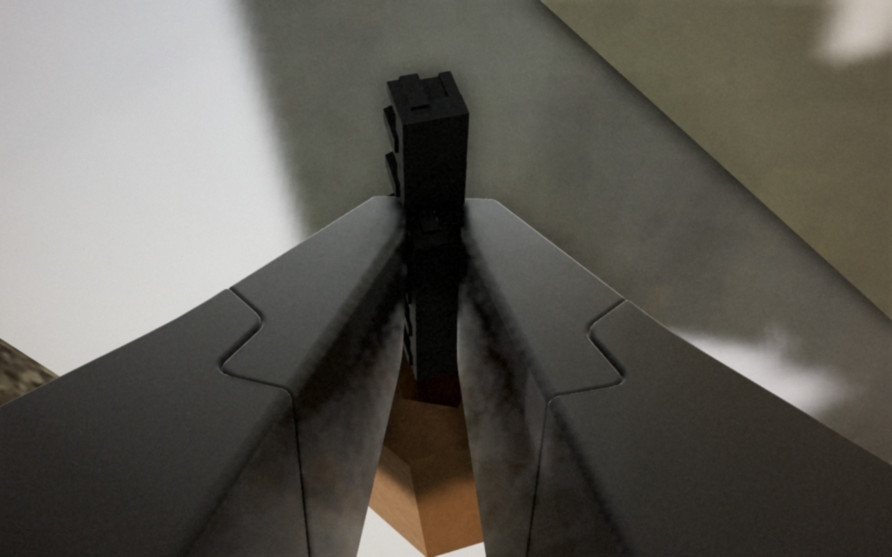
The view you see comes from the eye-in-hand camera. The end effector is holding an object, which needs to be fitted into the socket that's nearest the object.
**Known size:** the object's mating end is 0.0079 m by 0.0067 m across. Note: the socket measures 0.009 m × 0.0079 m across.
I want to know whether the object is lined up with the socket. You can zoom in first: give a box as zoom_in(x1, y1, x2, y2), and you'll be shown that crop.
zoom_in(290, 160, 580, 450)
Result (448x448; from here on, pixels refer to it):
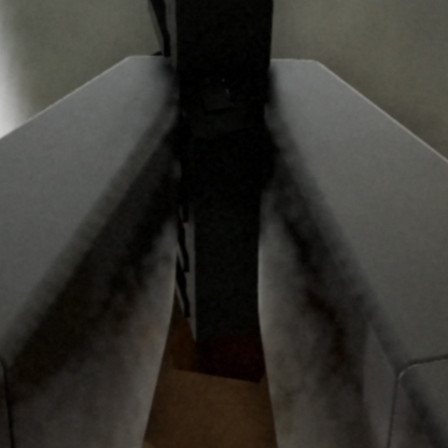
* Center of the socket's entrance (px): (224, 339)
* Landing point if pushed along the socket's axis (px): (226, 317)
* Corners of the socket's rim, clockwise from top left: (186, 296), (284, 311), (264, 384), (162, 367)
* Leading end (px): (224, 304)
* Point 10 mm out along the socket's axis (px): (214, 266)
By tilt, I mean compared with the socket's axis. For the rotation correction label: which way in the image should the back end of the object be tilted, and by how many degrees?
Left, 5°
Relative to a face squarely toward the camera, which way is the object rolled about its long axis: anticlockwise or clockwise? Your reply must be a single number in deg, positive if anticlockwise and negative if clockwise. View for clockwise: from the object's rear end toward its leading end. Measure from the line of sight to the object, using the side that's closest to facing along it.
17
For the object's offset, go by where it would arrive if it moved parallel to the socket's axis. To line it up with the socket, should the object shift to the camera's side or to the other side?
the camera's side
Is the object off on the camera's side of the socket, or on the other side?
the other side
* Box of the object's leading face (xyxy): [175, 265, 273, 345]
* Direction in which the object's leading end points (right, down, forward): [-0.02, 0.61, 0.79]
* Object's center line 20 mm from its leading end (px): (227, 163)
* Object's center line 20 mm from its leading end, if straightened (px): (202, 145)
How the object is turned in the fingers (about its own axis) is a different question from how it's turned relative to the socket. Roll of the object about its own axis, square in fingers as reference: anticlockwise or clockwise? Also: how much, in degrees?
17° anticlockwise
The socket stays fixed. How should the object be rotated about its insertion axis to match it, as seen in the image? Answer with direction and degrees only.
clockwise 30 degrees
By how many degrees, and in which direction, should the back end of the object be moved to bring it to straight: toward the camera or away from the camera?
6°, away from the camera
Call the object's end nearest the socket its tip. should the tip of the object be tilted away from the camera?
no
